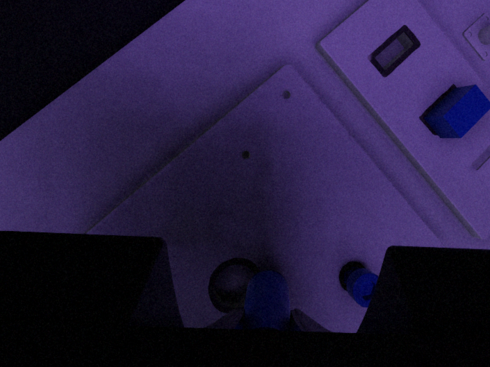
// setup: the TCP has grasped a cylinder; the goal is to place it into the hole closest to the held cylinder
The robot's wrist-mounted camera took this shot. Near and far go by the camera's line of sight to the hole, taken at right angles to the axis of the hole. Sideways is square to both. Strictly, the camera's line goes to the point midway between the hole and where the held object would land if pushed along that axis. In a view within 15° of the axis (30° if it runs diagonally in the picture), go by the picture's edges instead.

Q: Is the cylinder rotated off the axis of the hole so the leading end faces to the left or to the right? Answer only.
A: Right
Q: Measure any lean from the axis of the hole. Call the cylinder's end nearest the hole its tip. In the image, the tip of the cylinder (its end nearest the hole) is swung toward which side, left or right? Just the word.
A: right
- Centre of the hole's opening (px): (236, 286)
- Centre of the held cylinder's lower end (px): (267, 289)
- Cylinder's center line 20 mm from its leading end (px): (267, 311)
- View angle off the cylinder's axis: 20.7°
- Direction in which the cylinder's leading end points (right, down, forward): [-0.04, 0.01, 1.00]
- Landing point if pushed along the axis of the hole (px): (264, 283)
